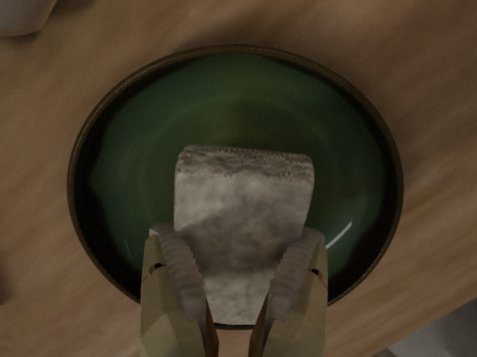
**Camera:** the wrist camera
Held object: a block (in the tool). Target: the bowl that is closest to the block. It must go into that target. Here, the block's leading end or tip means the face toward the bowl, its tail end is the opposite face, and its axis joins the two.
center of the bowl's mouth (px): x=239, y=215
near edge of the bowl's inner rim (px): x=246, y=52
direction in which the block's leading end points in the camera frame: [-0.02, -0.48, 0.87]
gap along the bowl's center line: 5.5 mm
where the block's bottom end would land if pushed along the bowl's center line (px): x=240, y=220
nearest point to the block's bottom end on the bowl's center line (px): x=239, y=220
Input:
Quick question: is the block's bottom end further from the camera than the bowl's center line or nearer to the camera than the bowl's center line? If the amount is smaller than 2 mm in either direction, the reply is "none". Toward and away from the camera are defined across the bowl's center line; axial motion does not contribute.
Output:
further
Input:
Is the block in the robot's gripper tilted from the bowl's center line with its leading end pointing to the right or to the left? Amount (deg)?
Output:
right, 0.9°
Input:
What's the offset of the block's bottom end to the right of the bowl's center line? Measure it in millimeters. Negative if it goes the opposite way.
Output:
0.4
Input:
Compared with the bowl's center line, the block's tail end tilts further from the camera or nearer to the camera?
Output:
further
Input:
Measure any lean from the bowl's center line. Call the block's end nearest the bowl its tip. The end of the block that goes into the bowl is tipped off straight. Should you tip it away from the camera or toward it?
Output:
away
